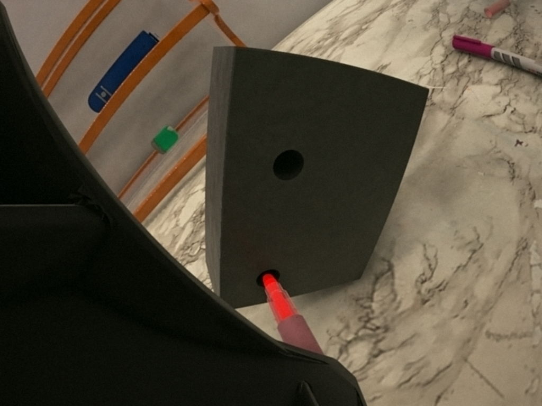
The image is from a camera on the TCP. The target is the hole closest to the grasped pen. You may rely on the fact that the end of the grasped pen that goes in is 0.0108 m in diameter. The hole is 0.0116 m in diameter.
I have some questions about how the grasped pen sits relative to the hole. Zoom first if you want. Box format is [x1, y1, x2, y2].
[230, 230, 360, 360]
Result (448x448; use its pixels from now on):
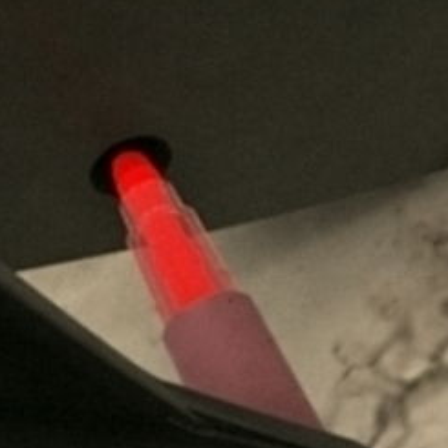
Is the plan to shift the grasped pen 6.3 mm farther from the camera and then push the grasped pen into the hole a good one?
Yes. It's already straight, so go ahead.
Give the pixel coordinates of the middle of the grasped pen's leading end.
(125, 155)
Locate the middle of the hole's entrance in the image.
(131, 166)
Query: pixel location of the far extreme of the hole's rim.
(142, 189)
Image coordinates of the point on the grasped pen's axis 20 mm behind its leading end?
(186, 278)
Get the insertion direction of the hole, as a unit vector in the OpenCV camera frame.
[-0.35, -0.52, 0.78]
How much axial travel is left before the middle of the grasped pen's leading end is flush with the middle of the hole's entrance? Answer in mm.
2.8 mm
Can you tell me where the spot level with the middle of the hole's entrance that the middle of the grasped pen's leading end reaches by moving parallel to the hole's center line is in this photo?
(118, 139)
